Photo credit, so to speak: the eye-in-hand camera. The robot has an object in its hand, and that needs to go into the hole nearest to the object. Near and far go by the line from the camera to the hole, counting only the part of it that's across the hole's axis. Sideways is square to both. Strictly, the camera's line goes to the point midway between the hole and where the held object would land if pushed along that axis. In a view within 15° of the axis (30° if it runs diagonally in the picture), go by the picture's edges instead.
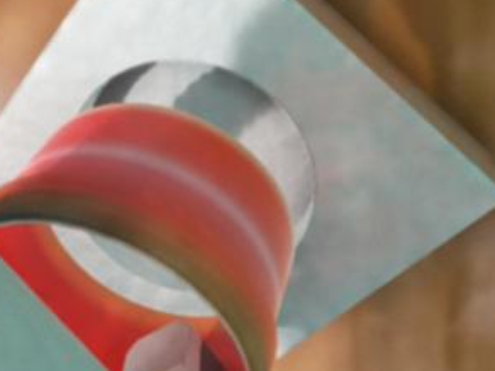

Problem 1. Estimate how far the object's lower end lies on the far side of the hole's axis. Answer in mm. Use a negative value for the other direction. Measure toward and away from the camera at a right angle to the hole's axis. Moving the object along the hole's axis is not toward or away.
-1

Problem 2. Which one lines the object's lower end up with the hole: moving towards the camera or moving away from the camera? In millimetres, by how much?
1 mm away

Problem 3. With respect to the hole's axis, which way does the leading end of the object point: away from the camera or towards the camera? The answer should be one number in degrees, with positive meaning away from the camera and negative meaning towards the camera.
-12

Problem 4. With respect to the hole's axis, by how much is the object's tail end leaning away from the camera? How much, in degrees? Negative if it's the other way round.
+12

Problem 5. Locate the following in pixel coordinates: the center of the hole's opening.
(182, 185)

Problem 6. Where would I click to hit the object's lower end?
(158, 223)

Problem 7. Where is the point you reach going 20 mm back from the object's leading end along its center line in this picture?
(127, 279)

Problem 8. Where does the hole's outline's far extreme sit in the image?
(131, 273)

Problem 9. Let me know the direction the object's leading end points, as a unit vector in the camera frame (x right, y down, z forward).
[0.36, -0.60, 0.72]

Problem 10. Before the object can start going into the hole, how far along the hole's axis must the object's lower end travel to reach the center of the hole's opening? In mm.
23 mm

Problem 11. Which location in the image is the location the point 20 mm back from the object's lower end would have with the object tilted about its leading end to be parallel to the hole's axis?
(132, 266)

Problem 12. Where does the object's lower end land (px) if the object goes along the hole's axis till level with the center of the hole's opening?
(181, 182)
